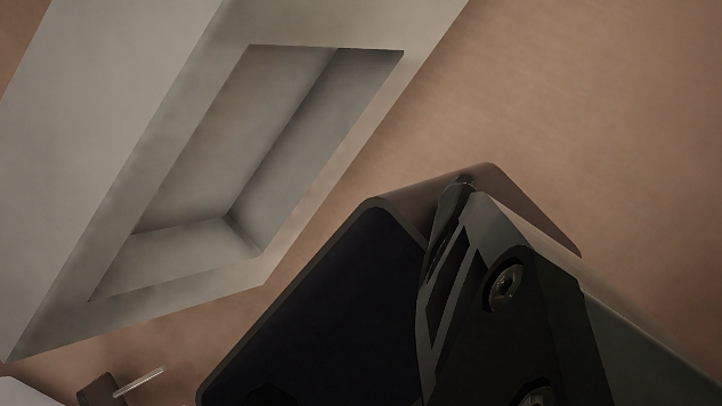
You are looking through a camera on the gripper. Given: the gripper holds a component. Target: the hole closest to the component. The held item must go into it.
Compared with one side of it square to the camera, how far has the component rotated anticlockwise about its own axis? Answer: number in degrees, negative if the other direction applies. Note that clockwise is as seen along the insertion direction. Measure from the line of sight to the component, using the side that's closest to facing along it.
29.0
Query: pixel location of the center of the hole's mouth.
[255, 169]
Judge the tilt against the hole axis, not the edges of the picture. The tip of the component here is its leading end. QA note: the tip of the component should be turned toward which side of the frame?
Left
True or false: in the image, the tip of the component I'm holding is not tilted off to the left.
True
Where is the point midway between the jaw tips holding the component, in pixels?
[378, 326]
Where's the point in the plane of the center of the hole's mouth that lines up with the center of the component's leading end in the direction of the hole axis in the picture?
[251, 172]
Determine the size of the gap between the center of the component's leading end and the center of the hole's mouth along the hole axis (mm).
27.2
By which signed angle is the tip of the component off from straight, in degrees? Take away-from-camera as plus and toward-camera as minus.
-5.1°
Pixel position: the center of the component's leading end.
[344, 269]
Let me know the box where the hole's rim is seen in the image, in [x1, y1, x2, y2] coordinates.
[86, 43, 406, 302]
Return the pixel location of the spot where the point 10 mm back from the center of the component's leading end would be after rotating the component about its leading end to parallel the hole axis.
[381, 307]
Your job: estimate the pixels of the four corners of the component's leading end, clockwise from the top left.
[371, 190], [483, 156], [326, 325], [189, 396]
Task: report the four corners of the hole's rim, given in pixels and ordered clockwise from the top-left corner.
[248, 43], [406, 50], [260, 256], [86, 302]
